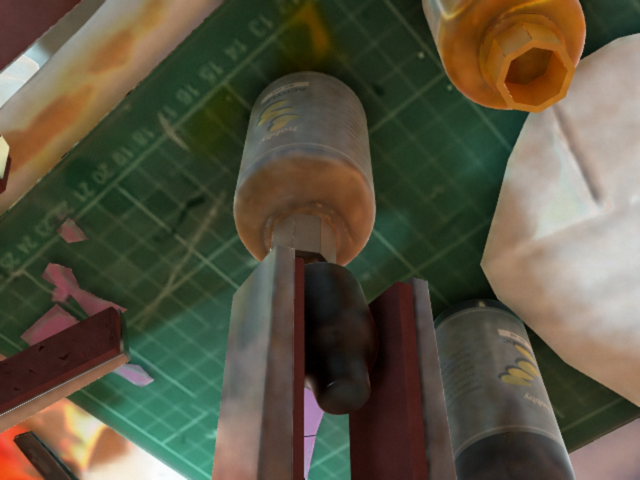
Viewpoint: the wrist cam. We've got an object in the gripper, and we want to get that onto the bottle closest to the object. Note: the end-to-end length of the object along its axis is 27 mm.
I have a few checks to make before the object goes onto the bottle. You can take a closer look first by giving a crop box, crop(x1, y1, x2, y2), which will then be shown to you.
crop(240, 230, 450, 440)
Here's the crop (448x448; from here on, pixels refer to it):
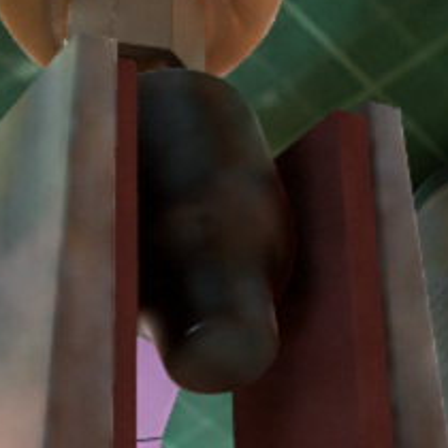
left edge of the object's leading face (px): [58, 156]
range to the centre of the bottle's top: 15.3 cm
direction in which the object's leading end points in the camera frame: [-0.20, -0.58, 0.79]
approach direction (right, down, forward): [0.01, -0.55, 0.84]
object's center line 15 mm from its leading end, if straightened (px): [157, 251]

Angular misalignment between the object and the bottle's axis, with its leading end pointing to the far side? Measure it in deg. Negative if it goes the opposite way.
-3

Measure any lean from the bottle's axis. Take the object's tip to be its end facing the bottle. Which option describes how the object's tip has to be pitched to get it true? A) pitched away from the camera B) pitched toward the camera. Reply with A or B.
A
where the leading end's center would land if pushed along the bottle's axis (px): [160, 115]
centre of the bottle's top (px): [130, 103]

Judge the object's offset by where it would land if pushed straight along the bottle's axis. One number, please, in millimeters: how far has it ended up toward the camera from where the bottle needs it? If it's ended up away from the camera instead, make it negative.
-1.3 mm

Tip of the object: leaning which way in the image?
Left
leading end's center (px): [159, 146]
